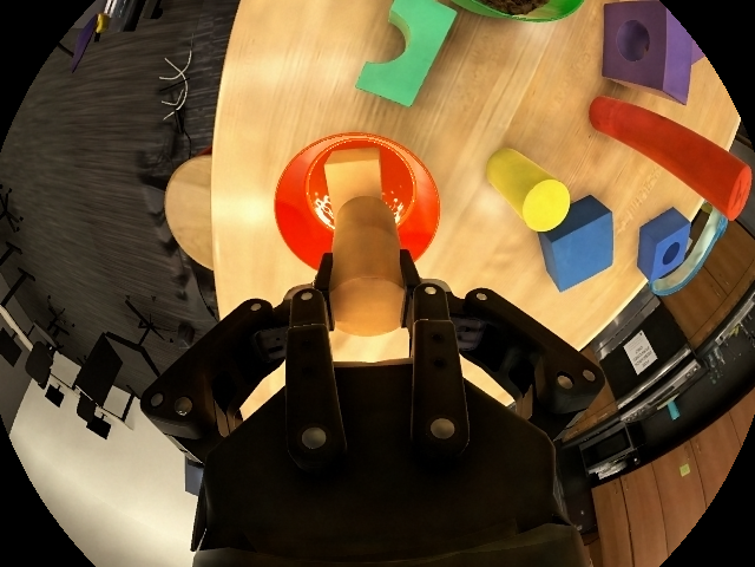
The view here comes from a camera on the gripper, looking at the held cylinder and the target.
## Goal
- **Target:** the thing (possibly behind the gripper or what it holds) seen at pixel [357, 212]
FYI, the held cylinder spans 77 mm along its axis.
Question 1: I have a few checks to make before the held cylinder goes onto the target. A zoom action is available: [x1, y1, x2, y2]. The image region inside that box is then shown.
[180, 40, 480, 340]
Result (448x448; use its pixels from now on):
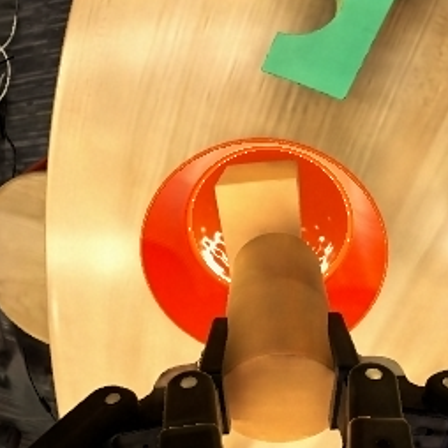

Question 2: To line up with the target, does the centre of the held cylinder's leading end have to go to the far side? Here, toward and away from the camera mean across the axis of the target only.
yes

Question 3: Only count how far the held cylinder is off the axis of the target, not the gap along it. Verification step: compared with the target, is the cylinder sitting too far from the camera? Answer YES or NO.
NO

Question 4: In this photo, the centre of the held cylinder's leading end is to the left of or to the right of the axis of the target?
right

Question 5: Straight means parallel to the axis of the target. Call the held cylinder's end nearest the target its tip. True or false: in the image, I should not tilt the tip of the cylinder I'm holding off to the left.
True

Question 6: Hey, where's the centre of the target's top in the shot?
[264, 256]

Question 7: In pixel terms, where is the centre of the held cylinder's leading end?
[276, 272]

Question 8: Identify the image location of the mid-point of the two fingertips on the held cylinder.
[278, 338]

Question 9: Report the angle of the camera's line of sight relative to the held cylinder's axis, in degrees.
29

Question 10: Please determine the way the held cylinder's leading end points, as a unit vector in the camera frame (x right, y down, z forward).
[-0.06, -0.66, 0.75]

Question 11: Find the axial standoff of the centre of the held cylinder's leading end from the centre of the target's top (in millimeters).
24

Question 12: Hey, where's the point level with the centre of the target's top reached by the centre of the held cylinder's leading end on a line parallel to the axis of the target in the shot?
[279, 248]

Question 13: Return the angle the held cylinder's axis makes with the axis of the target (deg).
4
